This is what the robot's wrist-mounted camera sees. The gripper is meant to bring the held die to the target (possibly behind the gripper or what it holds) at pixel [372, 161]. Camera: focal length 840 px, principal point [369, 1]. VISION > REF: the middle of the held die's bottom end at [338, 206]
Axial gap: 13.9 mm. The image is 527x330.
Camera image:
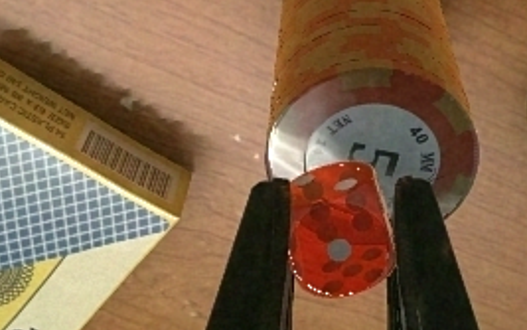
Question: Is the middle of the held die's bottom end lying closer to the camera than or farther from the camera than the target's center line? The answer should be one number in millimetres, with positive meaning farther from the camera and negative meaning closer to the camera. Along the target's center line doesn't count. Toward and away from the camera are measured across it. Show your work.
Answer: Leading end at [338, 206], target at [372, 161]
Gap along the axis ≈ 13.9 mm
Pushed straight on, it lands at [337, 157]
Its miss has a component of 5.4 px closer to the camera
Scale that way ≈ 4.49 px/mm
Offset = 5.4 / 4.49 = 1.2 mm
Answer: -1.2
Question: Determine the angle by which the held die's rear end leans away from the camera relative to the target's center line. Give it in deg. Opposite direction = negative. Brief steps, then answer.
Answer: Leading end at [338, 206]
10 mm back along its center line: [338, 232]
If it were straight, that would be at [338, 246]
The difference has a component of 12.6 px closer to the camera
At about 5.0 px/mm, that's 12.6 / 5.0 = 2.5 mm
Its rear end leans asin(2.5 / 10) = 14° that way, so its leading end points farther from the camera
Answer: -14
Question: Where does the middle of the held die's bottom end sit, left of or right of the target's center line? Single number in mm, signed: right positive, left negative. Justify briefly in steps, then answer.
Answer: Leading end at [338, 206], target at [372, 161]
Gap along the axis ≈ 13.9 mm
Pushed straight on, it lands at [337, 157]
Its miss has a component of 35.1 px left
Scale that way ≈ 5.42 px/mm
Offset = 35.1 / 5.42 = 6.5 mm
Answer: -6.5
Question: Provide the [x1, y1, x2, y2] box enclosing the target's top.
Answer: [265, 68, 479, 245]
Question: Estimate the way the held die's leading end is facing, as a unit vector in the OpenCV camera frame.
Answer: [-0.05, -0.18, 0.98]
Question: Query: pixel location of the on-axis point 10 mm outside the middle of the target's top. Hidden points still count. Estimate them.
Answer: [375, 195]
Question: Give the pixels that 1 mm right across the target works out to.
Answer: 5.4
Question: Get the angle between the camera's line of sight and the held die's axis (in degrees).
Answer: 24
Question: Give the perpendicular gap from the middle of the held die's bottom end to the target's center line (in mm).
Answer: 6.6
